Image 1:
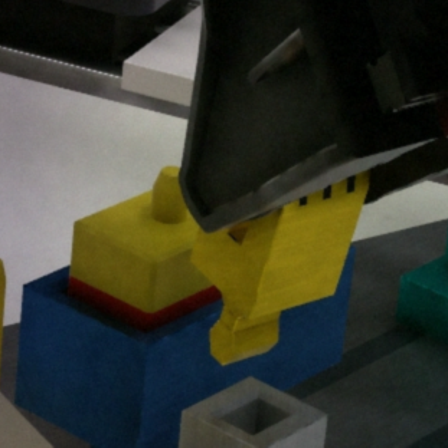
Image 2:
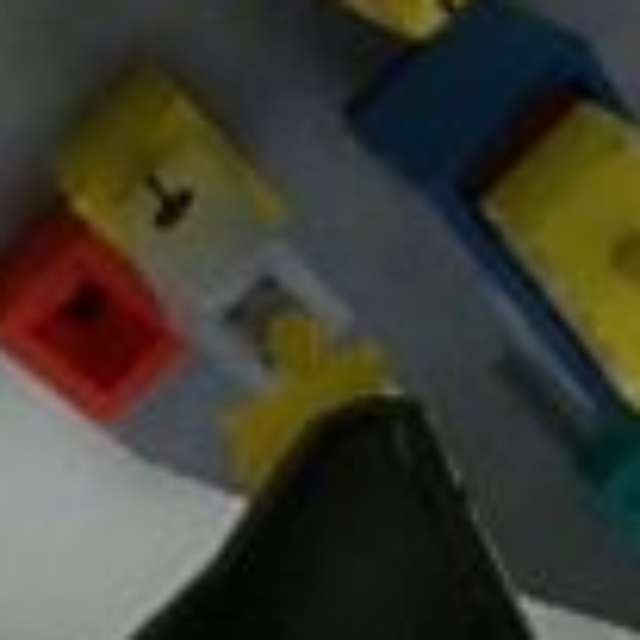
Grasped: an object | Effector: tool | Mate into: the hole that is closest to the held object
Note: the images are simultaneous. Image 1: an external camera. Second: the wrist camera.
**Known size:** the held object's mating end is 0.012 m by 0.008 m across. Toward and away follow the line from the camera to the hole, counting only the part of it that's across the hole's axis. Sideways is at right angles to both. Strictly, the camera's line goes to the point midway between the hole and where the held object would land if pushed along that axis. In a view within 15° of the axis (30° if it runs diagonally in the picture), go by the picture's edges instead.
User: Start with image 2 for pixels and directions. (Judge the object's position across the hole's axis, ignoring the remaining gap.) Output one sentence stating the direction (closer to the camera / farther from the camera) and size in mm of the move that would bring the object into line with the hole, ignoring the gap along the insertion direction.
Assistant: Move it 4.8 mm farther from the camera.

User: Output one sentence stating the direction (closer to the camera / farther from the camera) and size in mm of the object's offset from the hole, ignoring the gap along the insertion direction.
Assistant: The object is 4.8 mm closer to the camera.

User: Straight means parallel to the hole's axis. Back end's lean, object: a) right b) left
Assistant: b

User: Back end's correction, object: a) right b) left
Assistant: a

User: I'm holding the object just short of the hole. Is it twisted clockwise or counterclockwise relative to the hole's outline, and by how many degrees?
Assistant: Clockwise, 10.6 degrees.

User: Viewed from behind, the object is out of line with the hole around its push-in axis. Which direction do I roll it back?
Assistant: Counterclockwise
